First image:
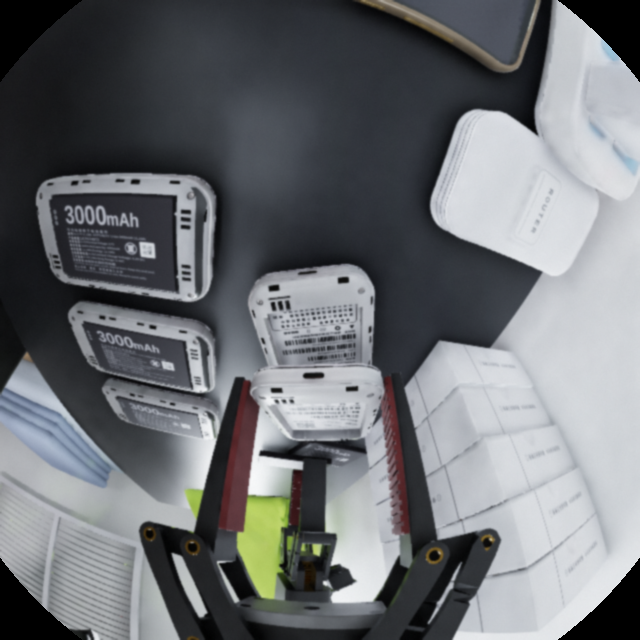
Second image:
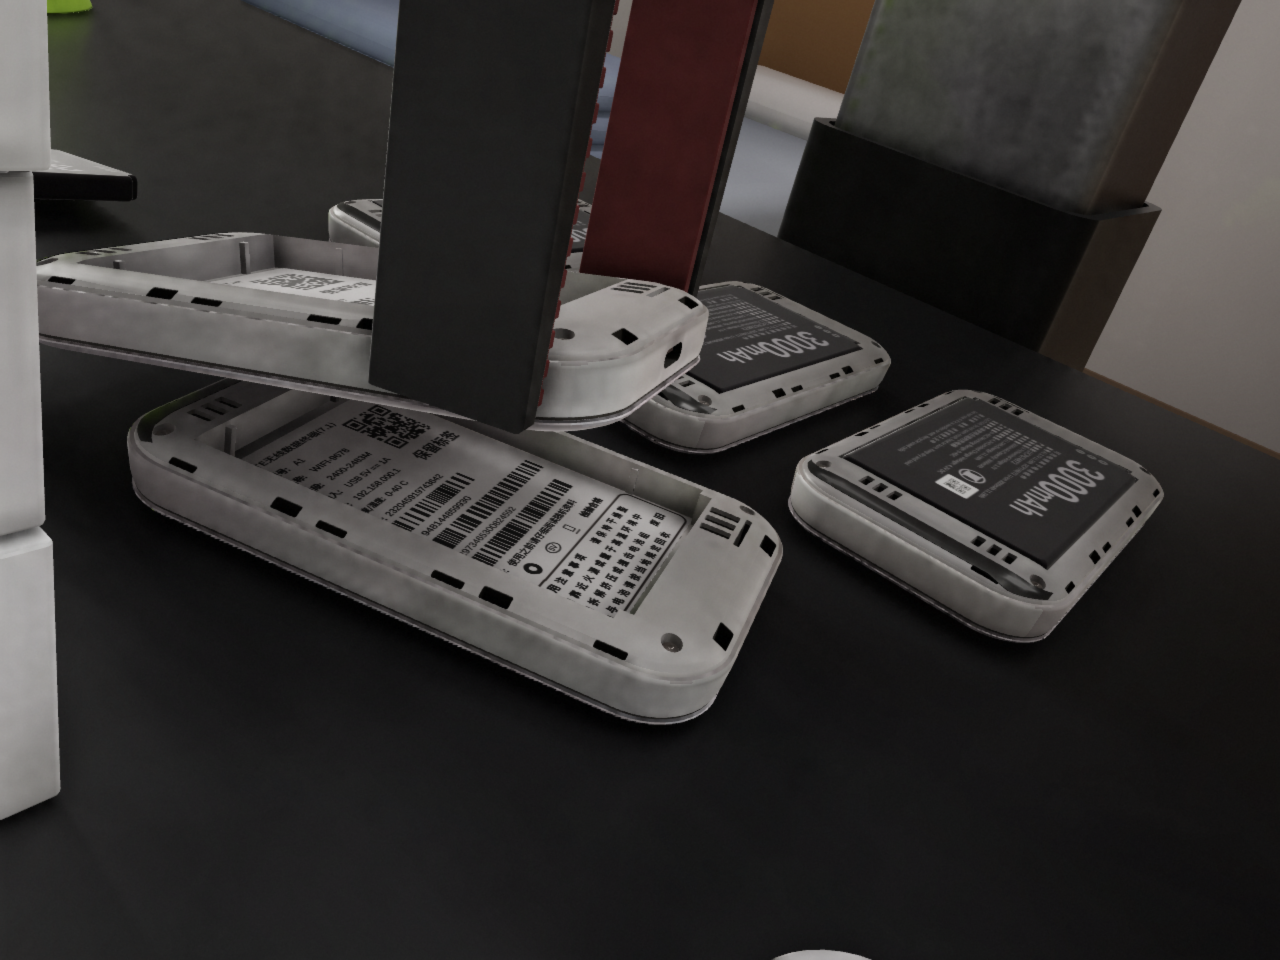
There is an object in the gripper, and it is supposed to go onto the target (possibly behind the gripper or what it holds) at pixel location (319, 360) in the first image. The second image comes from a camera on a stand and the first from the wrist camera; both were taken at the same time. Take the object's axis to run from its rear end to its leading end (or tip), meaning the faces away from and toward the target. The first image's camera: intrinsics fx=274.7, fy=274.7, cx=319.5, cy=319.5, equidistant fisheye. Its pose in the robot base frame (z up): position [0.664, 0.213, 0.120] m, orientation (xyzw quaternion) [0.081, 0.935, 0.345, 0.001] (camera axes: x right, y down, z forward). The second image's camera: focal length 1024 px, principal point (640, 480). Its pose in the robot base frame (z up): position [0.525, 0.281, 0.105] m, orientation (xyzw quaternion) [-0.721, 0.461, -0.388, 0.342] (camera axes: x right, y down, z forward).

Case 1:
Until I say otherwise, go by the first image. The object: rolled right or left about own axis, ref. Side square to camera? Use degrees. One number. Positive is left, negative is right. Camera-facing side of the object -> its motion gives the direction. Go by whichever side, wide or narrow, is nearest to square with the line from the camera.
4.0
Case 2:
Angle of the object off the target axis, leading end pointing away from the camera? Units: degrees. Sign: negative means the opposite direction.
-12.6
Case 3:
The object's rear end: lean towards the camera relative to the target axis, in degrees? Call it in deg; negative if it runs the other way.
-12.6
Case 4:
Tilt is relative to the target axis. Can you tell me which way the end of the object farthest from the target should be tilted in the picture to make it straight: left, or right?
Right
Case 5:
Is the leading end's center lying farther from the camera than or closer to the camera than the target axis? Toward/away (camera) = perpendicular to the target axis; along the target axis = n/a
farther
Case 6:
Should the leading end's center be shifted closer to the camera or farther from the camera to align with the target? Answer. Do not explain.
closer
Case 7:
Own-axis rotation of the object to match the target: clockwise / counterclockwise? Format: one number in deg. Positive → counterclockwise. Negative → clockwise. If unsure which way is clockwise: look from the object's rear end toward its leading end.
0.7
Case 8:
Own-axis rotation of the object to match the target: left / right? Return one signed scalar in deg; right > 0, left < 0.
-0.7
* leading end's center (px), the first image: (322, 402)
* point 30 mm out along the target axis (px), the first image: (322, 404)
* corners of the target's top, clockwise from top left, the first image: (247, 292), (370, 278), (365, 402), (287, 410)
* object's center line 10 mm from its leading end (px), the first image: (322, 417)
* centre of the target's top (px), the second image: (477, 470)
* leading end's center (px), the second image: (376, 354)
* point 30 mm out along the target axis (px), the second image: (508, 314)
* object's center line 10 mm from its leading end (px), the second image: (375, 297)
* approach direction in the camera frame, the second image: [-0.24, 0.85, 0.47]
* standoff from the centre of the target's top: 13.6 mm
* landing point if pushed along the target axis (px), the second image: (367, 422)
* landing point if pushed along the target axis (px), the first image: (321, 384)
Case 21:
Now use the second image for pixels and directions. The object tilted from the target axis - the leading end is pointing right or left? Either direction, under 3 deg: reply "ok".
right
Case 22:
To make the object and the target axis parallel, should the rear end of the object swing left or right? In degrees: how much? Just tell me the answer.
9.1 deg right
